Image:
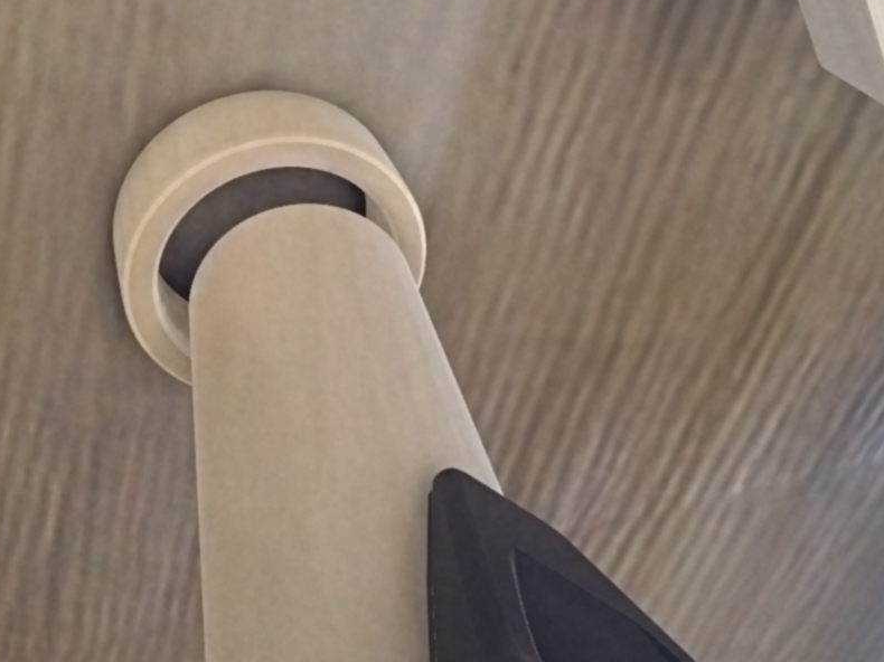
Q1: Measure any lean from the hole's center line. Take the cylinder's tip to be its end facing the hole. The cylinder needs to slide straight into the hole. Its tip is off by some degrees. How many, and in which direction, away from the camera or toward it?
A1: 5.8 degrees, away from the camera.
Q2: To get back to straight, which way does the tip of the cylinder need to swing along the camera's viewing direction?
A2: Toward the camera
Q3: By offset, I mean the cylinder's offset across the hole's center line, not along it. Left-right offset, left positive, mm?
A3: -1.4 mm
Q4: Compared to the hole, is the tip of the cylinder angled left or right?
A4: Right.
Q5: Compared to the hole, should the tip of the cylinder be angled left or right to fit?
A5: Left.
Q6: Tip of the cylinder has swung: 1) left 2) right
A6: 2
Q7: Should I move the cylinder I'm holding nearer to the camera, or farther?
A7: I should move it nearer.
